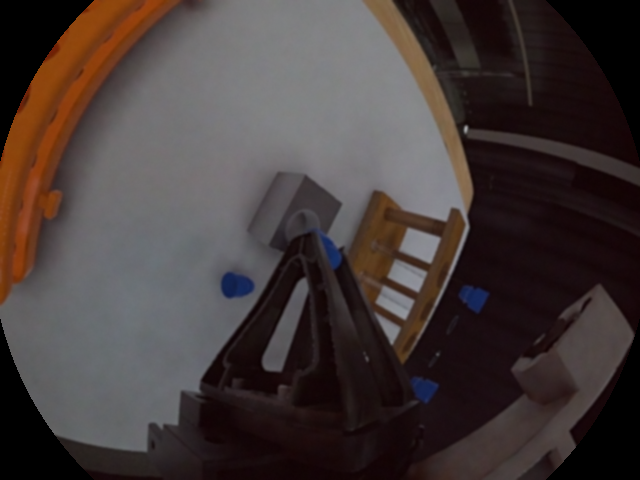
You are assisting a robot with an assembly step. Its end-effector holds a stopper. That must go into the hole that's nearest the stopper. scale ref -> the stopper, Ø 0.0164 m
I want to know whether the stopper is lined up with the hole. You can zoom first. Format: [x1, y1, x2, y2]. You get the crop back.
[230, 160, 360, 290]
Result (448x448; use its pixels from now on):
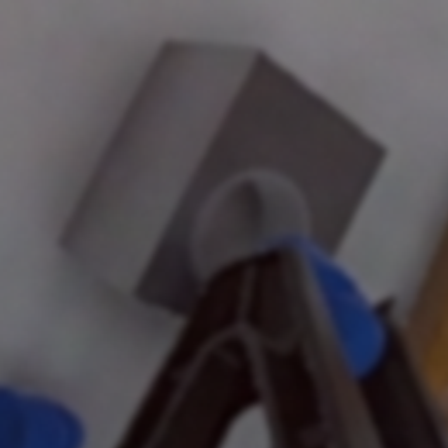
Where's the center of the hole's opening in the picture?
(252, 241)
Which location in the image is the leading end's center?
(279, 288)
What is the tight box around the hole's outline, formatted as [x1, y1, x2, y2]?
[195, 177, 304, 303]
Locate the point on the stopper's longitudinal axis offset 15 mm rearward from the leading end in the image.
(337, 336)
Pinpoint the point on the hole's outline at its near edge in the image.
(203, 217)
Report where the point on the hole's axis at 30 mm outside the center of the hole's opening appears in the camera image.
(379, 298)
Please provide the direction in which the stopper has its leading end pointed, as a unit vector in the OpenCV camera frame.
[-0.54, -0.40, 0.74]
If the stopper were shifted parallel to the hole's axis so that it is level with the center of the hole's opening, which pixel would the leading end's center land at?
(226, 261)
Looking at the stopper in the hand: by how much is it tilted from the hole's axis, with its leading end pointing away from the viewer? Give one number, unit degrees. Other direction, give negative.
+1.3
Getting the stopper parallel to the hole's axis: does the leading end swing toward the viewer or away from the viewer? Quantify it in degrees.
toward, 1.3°
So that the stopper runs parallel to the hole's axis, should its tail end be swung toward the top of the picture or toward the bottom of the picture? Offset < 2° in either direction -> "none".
up
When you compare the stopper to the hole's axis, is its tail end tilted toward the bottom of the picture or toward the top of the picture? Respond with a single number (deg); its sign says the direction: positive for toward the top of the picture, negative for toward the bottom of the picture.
-8.1
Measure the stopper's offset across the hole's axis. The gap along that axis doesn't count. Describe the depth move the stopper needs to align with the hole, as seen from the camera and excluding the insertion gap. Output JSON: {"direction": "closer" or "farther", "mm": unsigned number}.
{"direction": "farther", "mm": 2.9}
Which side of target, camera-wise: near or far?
Near.
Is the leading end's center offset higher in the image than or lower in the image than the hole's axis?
lower
